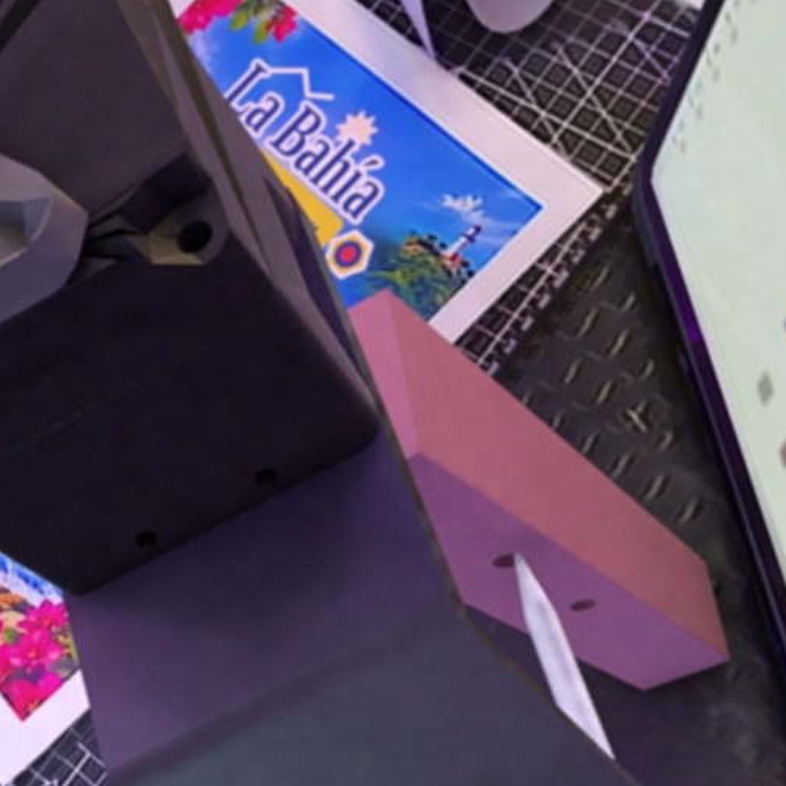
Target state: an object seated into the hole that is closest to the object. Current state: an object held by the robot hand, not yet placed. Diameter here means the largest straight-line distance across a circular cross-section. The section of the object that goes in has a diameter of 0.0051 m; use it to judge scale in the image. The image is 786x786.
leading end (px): (516, 554)
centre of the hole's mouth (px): (508, 561)
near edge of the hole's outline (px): (506, 554)
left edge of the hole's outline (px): (492, 564)
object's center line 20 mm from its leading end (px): (542, 619)
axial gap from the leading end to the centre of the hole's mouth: 0.31 cm
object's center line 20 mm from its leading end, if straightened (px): (535, 641)
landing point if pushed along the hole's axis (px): (513, 541)

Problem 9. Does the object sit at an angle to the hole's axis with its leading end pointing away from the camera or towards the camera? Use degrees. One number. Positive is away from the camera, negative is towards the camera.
+21

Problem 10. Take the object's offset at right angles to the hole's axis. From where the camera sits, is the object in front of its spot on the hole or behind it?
in front

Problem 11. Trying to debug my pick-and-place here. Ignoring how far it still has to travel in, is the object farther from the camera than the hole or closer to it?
Closer

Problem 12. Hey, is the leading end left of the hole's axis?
no

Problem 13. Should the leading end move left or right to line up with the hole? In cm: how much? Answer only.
0.21 cm left

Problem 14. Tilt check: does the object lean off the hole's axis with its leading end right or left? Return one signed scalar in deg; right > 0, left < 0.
-6
